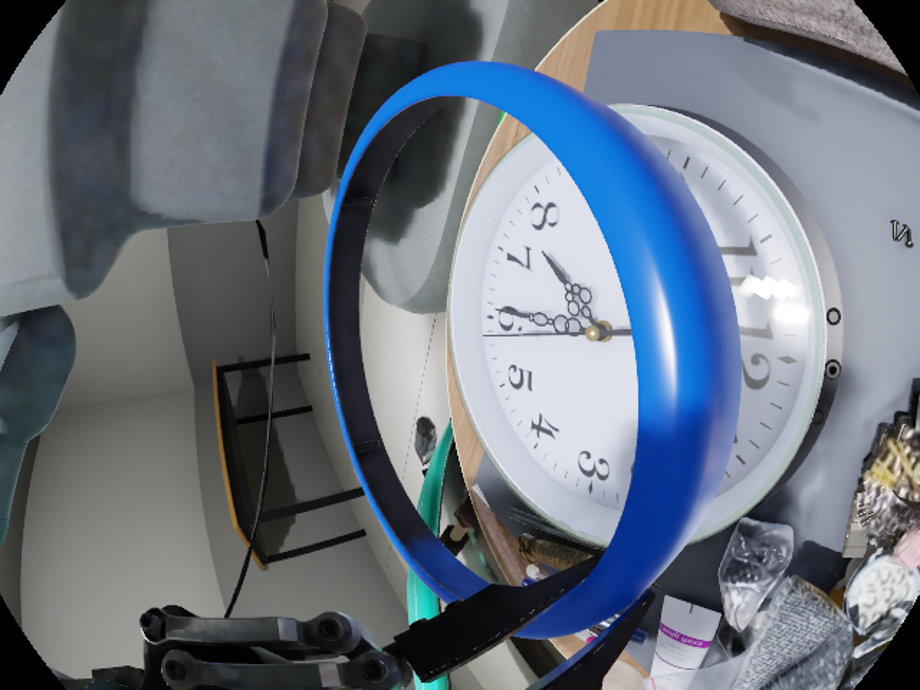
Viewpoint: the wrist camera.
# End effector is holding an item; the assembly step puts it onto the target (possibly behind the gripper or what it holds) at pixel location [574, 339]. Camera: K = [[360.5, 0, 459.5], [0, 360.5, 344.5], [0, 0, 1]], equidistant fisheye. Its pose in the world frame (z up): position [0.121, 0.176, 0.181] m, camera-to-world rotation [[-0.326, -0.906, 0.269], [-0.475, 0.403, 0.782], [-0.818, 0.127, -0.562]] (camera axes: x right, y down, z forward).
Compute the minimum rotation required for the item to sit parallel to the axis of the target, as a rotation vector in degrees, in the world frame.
[0, 0, 0]

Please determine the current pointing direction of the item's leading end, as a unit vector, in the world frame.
[0.00, 0.00, -1.00]

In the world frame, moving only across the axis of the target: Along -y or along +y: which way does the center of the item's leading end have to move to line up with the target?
-y

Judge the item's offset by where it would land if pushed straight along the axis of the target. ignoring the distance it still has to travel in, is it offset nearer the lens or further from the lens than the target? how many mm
further from the lens, 35 mm

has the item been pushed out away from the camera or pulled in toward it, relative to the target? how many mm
pushed out away from the camera, 35 mm

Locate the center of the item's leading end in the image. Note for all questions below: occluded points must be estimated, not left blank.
(448, 360)

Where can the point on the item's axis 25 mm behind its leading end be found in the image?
(400, 369)

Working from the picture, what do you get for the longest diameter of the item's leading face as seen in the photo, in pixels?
531 px

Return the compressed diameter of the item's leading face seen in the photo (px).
374 px

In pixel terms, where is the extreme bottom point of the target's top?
(600, 547)

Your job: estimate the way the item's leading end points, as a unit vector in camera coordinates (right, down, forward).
[0.82, -0.13, 0.56]

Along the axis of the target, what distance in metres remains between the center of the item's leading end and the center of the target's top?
0.049 m

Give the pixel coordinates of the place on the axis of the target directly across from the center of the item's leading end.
(496, 354)

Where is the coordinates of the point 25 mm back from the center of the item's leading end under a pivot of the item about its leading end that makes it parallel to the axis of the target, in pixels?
(400, 369)

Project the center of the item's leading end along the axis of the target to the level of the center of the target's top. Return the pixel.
(524, 347)
